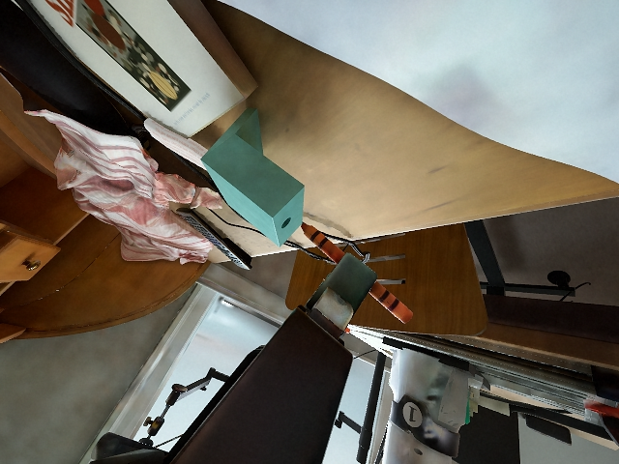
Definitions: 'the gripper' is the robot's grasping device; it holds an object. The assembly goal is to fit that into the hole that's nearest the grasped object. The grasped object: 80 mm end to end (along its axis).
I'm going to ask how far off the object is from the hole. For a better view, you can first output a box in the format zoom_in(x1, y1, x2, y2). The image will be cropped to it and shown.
zoom_in(270, 180, 370, 280)
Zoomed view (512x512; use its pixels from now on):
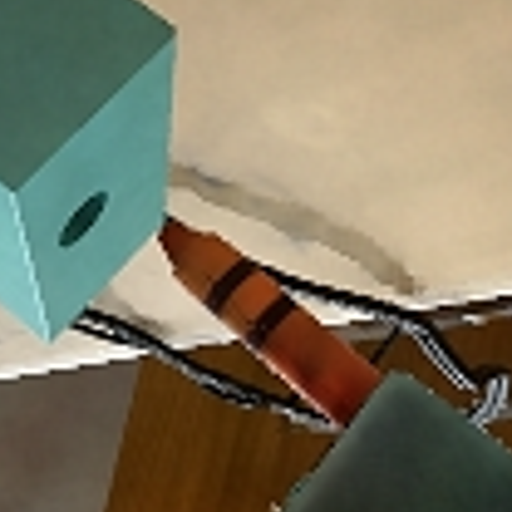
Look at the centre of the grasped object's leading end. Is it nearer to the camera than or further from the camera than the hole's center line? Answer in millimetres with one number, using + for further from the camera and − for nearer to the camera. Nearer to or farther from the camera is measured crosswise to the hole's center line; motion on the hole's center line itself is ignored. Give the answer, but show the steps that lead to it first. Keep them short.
Leading end at (164, 228), hole at (83, 219)
Gap along the axis ≈ 8.9 mm
Pushed straight in, it lands at (110, 186)
Its miss has a component of 0.2 px further from the camera
Scale that way ≈ 2.43 px/mm
Offset = 0.2 / 2.43 = 0.1 mm
So: 0.1
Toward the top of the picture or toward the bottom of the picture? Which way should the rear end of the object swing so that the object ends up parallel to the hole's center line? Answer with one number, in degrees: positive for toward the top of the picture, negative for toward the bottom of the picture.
3
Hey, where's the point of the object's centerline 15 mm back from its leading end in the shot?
(254, 307)
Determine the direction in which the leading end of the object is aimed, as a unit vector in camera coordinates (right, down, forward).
[-0.73, -0.64, 0.23]
